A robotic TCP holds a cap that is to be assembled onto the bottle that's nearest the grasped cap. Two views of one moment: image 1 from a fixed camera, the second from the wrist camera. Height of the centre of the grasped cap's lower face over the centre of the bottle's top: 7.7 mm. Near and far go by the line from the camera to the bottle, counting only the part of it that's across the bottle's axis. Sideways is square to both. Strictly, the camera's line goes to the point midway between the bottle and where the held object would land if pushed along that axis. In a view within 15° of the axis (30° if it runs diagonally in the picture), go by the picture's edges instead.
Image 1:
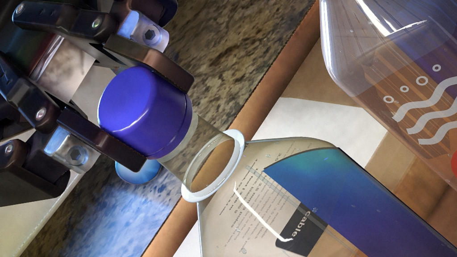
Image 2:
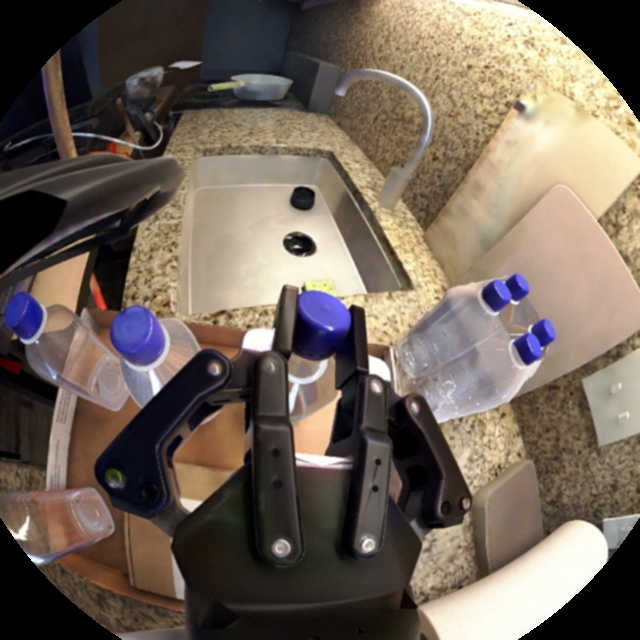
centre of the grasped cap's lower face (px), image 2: [308, 338]
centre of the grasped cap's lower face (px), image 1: [162, 123]
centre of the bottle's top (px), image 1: [176, 137]

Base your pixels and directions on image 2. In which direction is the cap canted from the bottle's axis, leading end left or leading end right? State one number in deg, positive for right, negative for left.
-1

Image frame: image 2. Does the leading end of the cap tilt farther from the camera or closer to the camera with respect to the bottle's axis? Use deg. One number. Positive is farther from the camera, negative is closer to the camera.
-20

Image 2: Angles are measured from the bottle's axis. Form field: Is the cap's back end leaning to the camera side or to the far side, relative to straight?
The back end leans 20° to the far side.
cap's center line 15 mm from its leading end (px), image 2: [319, 318]
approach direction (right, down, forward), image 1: [0.70, 0.58, 0.42]
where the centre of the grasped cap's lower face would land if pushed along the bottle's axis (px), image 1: [177, 135]
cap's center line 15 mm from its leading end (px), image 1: [136, 107]
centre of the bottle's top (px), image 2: [306, 344]
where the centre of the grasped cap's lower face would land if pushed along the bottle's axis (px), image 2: [306, 344]
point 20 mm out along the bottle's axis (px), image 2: [315, 328]
